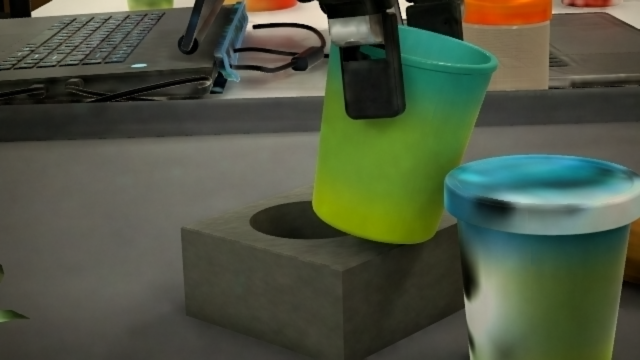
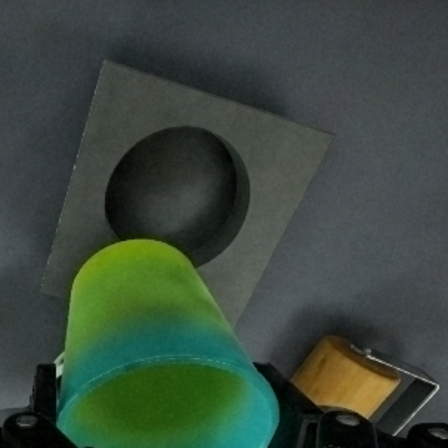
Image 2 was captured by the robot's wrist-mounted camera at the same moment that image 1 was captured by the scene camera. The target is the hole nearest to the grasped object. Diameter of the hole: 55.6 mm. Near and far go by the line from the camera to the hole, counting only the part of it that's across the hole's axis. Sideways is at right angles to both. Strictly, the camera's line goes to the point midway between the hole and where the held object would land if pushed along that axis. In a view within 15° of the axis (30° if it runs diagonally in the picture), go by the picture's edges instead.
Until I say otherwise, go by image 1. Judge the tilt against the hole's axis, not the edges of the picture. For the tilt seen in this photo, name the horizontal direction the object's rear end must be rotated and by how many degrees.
Left, 13°
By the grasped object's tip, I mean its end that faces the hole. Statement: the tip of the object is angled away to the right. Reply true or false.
false
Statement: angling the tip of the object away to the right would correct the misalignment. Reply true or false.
true
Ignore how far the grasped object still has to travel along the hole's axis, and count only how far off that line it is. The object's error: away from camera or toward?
Toward the camera.
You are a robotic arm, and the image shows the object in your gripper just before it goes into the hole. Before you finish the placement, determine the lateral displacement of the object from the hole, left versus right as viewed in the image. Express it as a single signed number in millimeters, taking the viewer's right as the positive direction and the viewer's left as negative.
+24.7 mm
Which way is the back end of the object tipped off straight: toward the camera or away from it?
The back end is tipped toward the camera.
